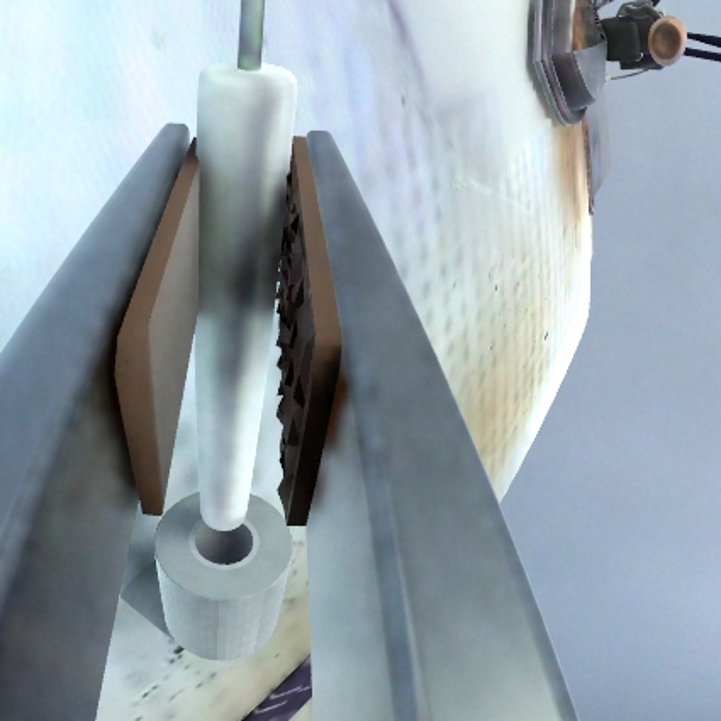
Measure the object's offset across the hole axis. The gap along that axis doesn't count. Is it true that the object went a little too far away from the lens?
Yes
